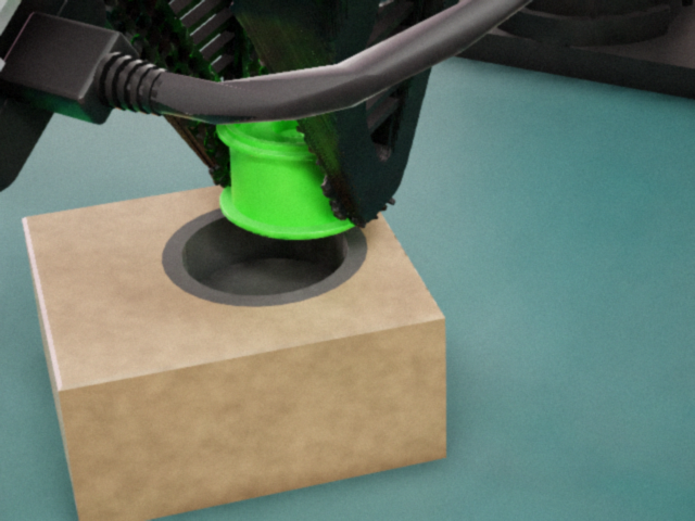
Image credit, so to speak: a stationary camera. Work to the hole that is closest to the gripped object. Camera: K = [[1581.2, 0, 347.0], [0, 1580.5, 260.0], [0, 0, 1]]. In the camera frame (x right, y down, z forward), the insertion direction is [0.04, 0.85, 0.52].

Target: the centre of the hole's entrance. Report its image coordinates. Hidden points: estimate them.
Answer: (264, 250)

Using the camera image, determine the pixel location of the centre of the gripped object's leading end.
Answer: (298, 207)

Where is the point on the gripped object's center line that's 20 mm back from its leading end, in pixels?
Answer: (296, 123)

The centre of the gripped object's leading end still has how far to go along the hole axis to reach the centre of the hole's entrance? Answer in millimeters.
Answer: 6 mm

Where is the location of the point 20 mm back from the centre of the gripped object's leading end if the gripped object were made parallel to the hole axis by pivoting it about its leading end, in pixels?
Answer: (293, 125)

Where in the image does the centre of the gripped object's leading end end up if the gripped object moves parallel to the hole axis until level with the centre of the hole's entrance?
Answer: (300, 231)

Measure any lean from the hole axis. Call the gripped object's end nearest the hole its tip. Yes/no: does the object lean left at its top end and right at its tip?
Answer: no

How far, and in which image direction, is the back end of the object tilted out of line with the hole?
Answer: 2° to the right

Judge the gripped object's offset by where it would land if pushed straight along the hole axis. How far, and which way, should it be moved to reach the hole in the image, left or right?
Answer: 8 mm left

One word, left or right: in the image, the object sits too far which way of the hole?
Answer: right

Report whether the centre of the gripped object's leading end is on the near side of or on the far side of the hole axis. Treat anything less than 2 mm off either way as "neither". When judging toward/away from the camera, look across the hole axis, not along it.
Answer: far side

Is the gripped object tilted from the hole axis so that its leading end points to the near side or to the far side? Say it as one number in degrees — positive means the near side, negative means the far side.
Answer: 3

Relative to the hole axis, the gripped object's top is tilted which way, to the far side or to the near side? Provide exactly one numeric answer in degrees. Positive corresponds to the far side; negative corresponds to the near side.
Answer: 3
